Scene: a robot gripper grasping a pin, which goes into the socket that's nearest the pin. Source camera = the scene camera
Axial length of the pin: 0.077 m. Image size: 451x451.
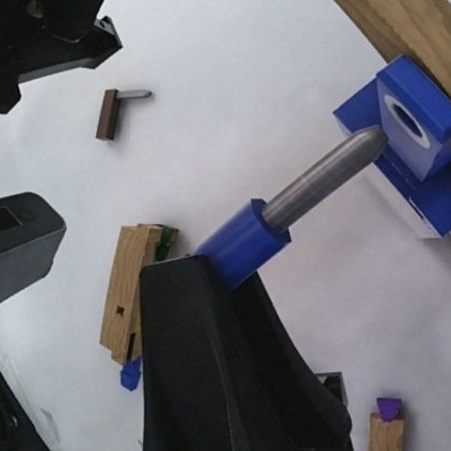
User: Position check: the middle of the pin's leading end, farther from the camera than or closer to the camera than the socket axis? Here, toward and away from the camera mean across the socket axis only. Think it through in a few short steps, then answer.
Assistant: Leading end at [384, 131], socket at [407, 121]
Gap along the axis ≈ 5.0 mm
Pushed straight in, it lands at [400, 118]
Its miss has a component of 3.2 px farther from the camera
Scale that way ≈ 0.91 px/mm
Offset = 3.2 / 0.91 = 3.5 mm
=> Farther
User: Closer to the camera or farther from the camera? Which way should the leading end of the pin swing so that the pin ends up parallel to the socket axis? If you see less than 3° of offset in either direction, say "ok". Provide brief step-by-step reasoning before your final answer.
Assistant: Leading end at [384, 131]
50 mm back along its center line: [229, 256]
If it were straight, that would be at [227, 270]
The difference has a component of 9.3 px farther from the camera
At about 1.48 px/mm, that's 9.3 / 1.48 = 6.3 mm
Its tail end leans asin(6.3 / 50) = 7° that way, so its leading end points closer to the camera
=> Farther
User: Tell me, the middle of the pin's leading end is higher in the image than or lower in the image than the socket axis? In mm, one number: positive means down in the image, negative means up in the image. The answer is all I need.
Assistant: -1.4
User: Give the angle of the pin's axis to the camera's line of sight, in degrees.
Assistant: 89
